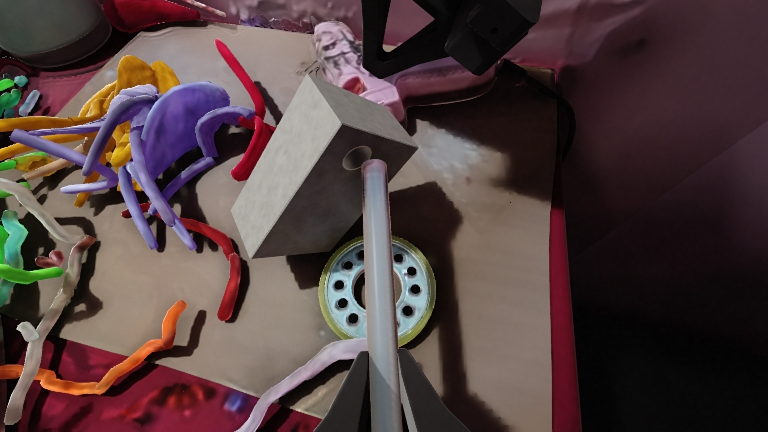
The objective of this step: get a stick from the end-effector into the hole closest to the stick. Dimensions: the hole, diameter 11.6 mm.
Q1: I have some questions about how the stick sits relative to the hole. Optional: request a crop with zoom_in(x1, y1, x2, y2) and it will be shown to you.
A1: zoom_in(300, 90, 470, 260)
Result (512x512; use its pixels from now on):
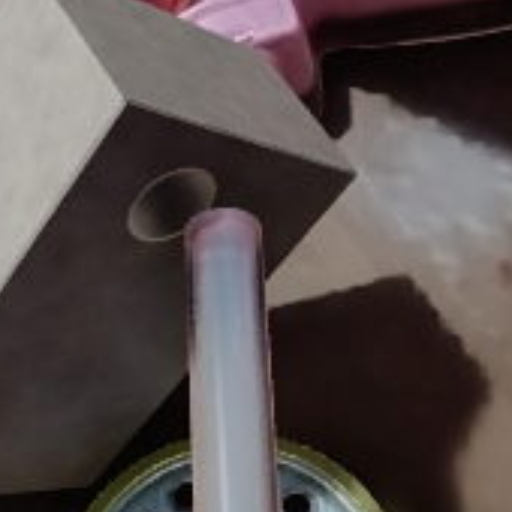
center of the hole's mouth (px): (172, 205)
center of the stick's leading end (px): (223, 229)
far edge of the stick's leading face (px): (234, 247)
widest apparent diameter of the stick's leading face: 76 px
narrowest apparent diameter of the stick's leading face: 41 px
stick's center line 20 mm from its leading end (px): (229, 368)
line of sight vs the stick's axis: 57.9°
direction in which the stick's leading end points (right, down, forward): [-0.05, -0.92, 0.39]
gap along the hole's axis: 5.0 mm
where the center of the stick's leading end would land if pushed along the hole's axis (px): (204, 202)
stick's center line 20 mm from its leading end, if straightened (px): (301, 342)
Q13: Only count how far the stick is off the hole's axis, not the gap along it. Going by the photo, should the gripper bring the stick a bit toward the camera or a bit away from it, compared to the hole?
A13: A bit toward the camera, 3.6 mm.
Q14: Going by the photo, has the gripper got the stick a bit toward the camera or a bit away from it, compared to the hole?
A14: A bit away from the camera, 3.6 mm.
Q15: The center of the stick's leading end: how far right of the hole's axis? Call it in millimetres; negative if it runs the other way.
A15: 3.7
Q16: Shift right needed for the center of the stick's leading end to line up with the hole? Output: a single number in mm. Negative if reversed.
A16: -3.7
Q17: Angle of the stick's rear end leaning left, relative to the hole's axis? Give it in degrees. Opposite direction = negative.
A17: 27.0
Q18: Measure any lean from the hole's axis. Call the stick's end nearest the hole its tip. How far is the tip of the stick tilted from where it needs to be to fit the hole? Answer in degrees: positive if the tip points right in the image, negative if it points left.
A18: +27.0°
